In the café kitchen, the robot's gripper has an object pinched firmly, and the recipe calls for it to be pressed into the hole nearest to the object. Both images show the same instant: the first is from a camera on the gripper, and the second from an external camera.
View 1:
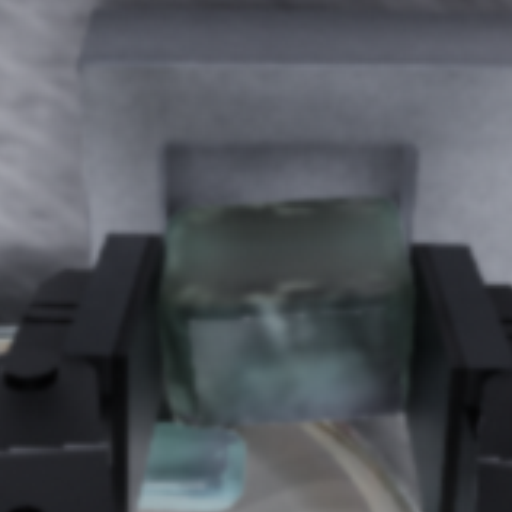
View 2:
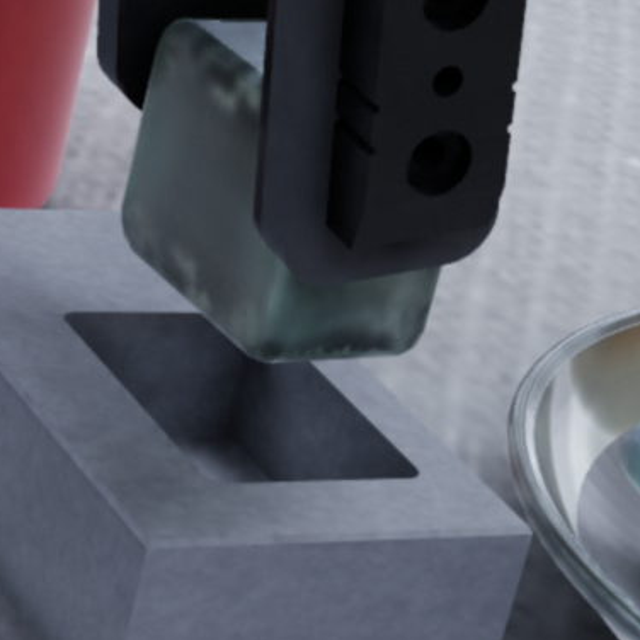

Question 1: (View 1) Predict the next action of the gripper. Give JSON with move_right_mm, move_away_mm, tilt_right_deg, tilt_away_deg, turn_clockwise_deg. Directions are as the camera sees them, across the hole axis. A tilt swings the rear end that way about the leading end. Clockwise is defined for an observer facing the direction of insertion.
{"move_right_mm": 0.4, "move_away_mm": 0.1, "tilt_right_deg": 1, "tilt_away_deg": 0, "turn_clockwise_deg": 5}
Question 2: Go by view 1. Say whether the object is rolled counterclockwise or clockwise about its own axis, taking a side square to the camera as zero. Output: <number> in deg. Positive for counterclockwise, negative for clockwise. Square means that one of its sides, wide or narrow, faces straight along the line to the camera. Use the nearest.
2
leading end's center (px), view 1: x=285, y=254
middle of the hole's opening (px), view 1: x=286, y=215
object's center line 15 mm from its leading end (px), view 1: x=287, y=318
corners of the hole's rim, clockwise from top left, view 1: x=156, y=139, x=420, y=142, x=408, y=286, x=160, y=284
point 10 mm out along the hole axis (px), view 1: x=288, y=253
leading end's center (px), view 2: x=260, y=302
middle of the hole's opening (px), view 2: x=237, y=392
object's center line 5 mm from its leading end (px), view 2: x=272, y=256
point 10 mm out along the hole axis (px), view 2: x=259, y=303
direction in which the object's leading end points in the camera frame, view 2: [-0.22, 0.88, 0.42]
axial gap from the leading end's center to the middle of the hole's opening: 10.3 mm
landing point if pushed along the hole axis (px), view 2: x=238, y=394
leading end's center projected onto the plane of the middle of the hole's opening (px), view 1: x=284, y=215
